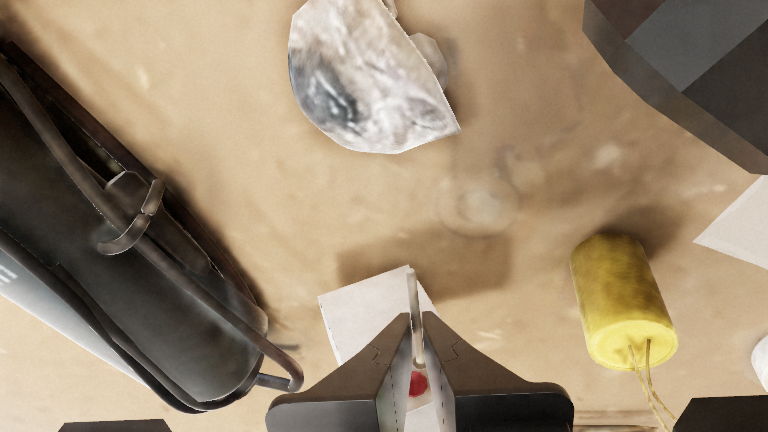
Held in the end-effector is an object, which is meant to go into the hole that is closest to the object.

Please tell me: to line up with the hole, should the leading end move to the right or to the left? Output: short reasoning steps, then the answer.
Leading end at [420, 364], hole at [412, 383]
Gap along the axis ≈ 11.1 mm
Pushed straight in, it lands at [422, 379]
Its miss has a component of 10.2 px to the right
Scale that way ≈ 2.28 px/mm
Offset = 10.2 / 2.28 = 4.5 mm
Answer: Left

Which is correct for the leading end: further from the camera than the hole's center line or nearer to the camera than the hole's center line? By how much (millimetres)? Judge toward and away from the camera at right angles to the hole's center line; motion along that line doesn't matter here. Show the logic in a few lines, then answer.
Leading end at [420, 364], hole at [412, 383]
Gap along the axis ≈ 11.1 mm
Pushed straight in, it lands at [422, 379]
Its miss has a component of 2.9 px further from the camera
Scale that way ≈ 2.01 px/mm
Offset = 2.9 / 2.01 = 1.4 mm
Answer: Further, 1.4 mm
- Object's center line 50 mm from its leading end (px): [411, 280]
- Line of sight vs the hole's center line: 34°
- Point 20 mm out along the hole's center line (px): [409, 355]
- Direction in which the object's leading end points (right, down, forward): [0.11, 0.79, 0.60]
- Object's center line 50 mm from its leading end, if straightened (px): [411, 281]
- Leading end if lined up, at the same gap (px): [410, 368]
